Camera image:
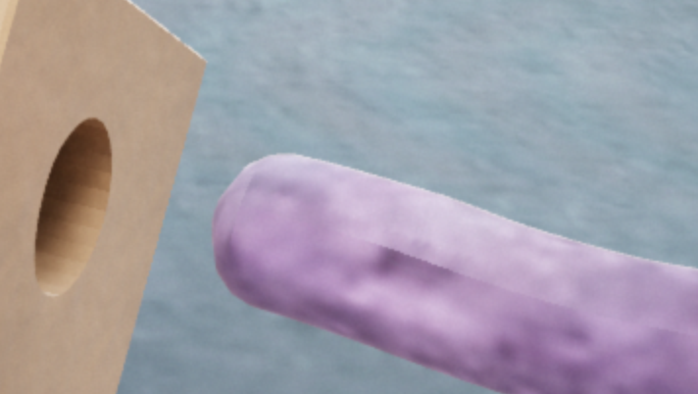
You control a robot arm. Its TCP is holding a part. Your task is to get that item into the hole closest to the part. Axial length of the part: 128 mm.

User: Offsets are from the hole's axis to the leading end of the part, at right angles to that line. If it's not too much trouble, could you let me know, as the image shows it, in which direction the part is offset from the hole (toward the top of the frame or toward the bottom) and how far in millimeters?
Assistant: Toward the top of the frame, 2.8 mm
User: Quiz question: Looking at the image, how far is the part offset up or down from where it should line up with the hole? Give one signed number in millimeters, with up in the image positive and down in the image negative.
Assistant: +2.8 mm
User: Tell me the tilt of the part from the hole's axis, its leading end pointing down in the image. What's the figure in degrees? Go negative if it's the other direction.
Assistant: -4
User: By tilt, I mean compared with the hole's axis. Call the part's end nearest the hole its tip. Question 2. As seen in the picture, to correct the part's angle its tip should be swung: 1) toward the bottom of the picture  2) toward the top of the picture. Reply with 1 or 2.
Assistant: 1
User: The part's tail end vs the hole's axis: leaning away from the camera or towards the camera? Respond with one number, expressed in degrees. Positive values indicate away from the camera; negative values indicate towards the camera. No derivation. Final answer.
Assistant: -2
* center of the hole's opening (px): [74, 208]
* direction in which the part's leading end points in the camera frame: [-0.91, -0.28, 0.29]
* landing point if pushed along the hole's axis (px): [83, 179]
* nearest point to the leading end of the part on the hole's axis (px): [213, 241]
